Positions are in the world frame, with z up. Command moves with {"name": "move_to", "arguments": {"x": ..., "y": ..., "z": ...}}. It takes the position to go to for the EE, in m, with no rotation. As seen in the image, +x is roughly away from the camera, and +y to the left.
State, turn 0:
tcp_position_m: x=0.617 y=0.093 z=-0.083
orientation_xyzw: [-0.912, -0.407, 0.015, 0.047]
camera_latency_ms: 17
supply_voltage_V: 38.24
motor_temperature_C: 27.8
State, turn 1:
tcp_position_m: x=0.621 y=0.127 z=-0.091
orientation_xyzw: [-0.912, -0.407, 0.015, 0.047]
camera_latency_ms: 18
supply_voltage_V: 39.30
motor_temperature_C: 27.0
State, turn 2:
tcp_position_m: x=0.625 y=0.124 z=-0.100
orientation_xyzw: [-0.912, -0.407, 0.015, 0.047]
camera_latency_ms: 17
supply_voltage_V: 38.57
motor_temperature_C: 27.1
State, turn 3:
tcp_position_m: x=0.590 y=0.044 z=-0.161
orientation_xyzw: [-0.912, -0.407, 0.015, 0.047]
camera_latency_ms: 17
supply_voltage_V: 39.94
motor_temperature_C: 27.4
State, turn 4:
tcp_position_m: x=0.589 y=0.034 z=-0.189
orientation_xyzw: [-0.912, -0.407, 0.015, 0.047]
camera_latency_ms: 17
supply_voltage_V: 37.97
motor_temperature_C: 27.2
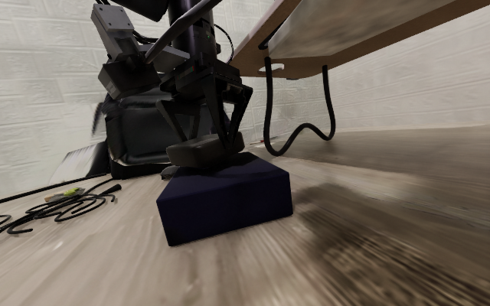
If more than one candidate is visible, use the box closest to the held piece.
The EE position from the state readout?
x=0.589 y=0.034 z=-0.189
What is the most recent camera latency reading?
17 ms
